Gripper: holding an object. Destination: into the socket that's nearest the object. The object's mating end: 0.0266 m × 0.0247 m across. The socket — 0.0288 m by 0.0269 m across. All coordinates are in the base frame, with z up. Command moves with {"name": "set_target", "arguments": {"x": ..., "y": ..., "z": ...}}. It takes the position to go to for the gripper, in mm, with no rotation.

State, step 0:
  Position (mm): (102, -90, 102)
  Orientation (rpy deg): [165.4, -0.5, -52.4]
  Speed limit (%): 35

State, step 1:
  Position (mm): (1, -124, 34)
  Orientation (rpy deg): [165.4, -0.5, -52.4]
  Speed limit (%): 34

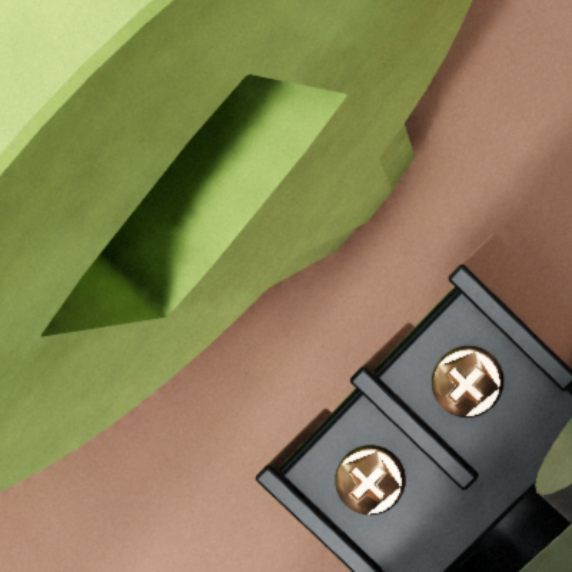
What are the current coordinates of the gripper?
(1, -124, 34)
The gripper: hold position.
{"name": "set_target", "arguments": {"x": 1, "y": -124, "z": 34}}
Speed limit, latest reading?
34%
